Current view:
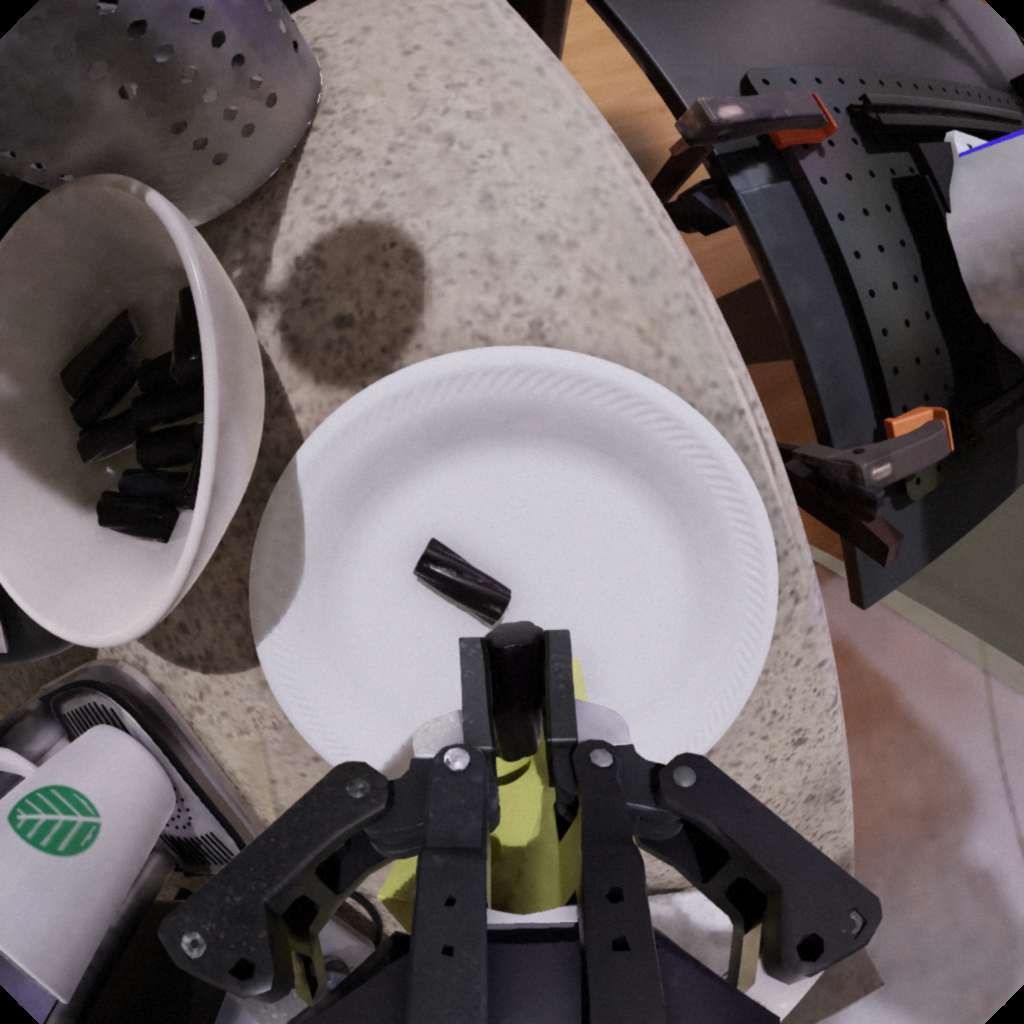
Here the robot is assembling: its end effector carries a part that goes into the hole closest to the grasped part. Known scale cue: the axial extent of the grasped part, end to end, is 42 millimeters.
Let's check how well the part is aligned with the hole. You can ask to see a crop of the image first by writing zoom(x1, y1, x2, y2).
zoom(360, 610, 630, 880)
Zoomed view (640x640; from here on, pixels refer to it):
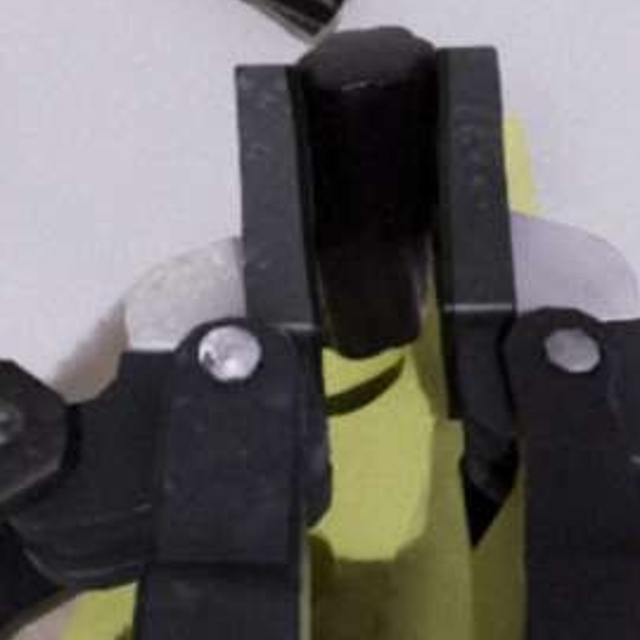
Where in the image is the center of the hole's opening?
(337, 368)
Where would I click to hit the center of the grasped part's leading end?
(368, 327)
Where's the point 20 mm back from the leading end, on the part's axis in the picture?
(363, 205)
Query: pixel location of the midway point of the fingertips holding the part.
(373, 121)
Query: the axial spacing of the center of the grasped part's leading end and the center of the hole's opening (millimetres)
5.8 mm
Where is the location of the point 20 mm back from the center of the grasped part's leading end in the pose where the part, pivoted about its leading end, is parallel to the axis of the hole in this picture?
(328, 209)
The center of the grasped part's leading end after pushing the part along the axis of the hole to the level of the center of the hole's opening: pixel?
(378, 357)
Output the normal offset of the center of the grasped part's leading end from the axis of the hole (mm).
5.7 mm
